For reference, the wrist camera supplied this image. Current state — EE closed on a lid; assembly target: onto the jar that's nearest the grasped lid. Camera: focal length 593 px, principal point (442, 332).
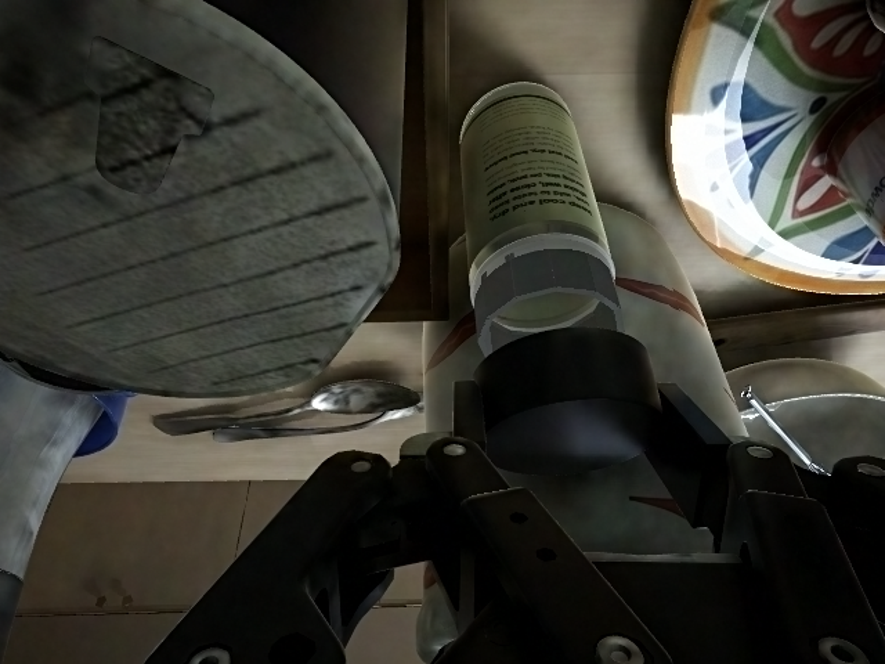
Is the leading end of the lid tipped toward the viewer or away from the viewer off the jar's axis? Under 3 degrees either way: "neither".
Toward
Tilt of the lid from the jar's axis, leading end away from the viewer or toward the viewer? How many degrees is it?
Toward, 4.2 degrees
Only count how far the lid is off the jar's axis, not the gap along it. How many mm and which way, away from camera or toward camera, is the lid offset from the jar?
2.5 mm toward the camera.
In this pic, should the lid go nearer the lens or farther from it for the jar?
Farther
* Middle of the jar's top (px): (551, 337)
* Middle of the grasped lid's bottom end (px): (558, 376)
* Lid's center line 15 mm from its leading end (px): (567, 425)
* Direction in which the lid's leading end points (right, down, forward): [-0.03, -0.82, 0.57]
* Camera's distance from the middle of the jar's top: 18.2 cm
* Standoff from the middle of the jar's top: 16.1 mm
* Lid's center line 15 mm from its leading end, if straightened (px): (567, 423)
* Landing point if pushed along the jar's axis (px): (550, 332)
